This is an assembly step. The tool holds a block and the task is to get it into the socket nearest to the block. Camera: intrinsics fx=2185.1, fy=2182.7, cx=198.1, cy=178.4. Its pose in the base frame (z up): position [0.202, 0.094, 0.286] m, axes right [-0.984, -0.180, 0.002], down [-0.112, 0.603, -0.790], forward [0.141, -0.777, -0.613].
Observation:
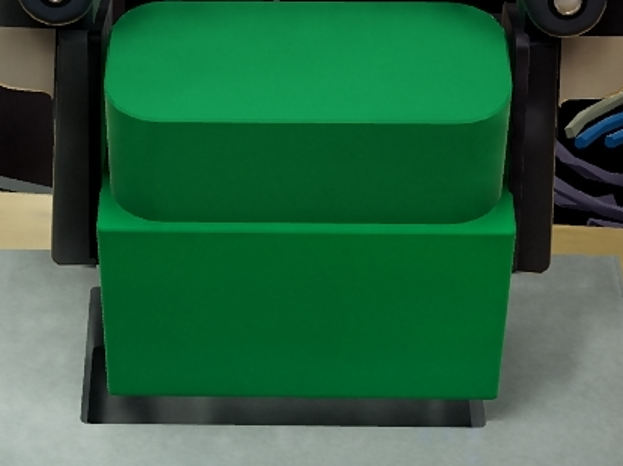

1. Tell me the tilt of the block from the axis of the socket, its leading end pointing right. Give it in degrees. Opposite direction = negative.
+1
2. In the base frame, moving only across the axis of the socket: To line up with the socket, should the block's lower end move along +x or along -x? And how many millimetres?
+x, 3.3 mm
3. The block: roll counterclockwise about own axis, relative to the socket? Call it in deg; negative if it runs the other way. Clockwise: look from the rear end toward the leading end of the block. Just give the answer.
-1
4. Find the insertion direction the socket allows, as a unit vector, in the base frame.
[0.00, 0.00, -1.00]
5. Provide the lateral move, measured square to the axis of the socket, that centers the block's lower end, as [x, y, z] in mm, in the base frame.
[3.3, -0.1, 0.0]
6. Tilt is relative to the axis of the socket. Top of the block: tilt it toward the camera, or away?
Away
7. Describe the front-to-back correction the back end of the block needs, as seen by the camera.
Leaning away from the camera
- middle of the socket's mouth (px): (281, 354)
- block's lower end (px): (302, 328)
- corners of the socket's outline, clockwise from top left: (90, 286), (468, 290), (486, 427), (79, 423)
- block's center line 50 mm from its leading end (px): (306, 100)
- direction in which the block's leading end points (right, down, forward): [0.02, 0.73, 0.68]
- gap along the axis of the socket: 6.5 mm
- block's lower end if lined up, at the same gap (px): (282, 325)
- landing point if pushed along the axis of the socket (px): (300, 357)
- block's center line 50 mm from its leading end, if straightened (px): (312, 82)
